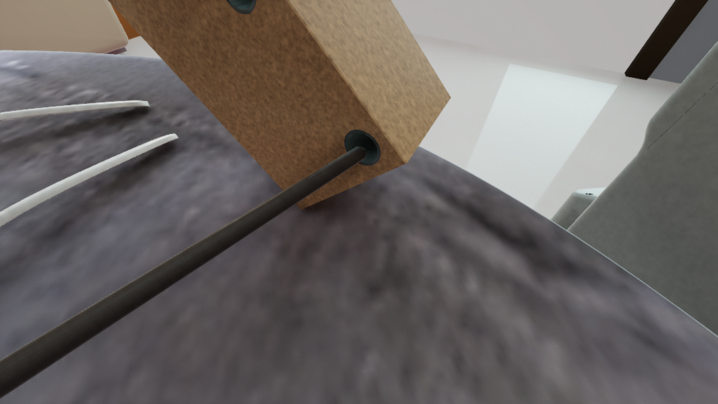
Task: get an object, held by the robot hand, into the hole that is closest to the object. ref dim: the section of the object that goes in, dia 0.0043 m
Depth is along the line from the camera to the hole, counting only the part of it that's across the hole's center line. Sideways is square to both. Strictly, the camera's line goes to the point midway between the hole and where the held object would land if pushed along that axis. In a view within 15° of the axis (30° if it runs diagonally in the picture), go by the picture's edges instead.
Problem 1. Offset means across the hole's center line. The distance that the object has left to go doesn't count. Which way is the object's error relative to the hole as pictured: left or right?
Right
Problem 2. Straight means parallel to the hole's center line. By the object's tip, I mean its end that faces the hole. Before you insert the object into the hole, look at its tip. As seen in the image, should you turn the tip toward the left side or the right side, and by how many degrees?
The left side, 13 degrees
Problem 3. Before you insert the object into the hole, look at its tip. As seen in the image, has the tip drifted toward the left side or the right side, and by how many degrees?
The right side, 13 degrees
